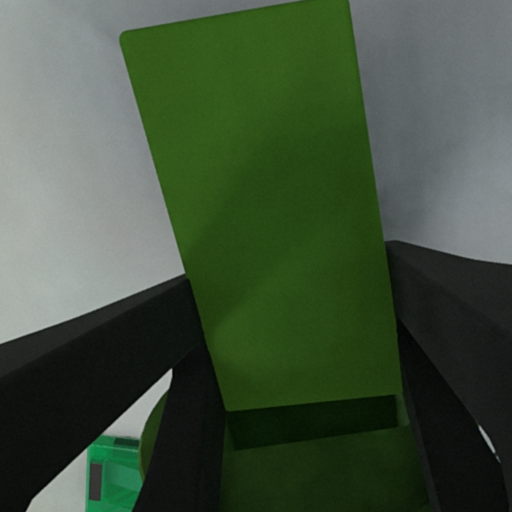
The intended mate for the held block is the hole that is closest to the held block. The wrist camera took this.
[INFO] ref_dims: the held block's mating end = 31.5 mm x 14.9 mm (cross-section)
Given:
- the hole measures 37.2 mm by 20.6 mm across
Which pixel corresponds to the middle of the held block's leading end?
(315, 380)

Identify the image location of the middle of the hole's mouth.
(305, 404)

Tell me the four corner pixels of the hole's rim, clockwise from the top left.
(217, 386), (391, 360), (411, 425), (204, 455)

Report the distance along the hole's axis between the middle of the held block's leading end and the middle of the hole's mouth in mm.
8.6 mm

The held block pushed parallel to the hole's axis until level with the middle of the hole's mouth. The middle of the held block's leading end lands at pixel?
(321, 417)

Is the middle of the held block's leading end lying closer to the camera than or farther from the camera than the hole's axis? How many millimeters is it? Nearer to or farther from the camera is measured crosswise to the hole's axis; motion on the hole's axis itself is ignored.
Closer, 4.9 mm

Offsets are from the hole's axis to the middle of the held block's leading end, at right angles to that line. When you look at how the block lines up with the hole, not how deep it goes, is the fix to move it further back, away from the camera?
Yes

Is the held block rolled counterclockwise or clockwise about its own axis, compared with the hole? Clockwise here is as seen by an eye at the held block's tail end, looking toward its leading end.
Clockwise

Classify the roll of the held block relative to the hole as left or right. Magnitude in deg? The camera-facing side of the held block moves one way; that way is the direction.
Left, 3.5°

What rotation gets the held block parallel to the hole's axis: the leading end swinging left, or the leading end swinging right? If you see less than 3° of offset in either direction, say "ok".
ok

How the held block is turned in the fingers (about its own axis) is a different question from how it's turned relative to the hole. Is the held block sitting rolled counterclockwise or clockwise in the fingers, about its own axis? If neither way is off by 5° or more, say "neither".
neither

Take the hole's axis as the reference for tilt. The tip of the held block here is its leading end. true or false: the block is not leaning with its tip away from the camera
true
